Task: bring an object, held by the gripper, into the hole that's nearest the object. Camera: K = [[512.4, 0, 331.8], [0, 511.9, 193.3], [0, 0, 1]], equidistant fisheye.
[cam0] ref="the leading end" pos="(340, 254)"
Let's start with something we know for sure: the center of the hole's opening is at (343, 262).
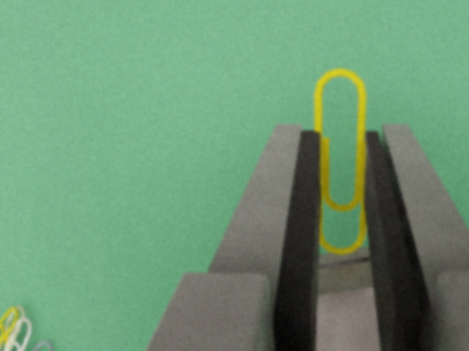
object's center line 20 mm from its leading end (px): (342, 147)
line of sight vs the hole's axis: 62 deg
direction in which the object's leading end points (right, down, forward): [-0.01, 0.89, 0.46]
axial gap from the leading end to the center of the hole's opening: 1.4 mm
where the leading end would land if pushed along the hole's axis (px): (342, 261)
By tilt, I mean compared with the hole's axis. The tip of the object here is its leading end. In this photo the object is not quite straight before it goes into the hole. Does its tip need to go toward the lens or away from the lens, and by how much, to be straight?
Toward the lens, 8°
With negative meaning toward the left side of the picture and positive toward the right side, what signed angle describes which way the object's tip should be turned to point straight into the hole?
+13°
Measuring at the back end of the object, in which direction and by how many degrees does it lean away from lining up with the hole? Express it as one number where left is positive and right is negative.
-13°
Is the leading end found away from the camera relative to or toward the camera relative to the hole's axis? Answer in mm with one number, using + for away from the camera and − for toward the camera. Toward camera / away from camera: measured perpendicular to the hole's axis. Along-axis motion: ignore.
0.6
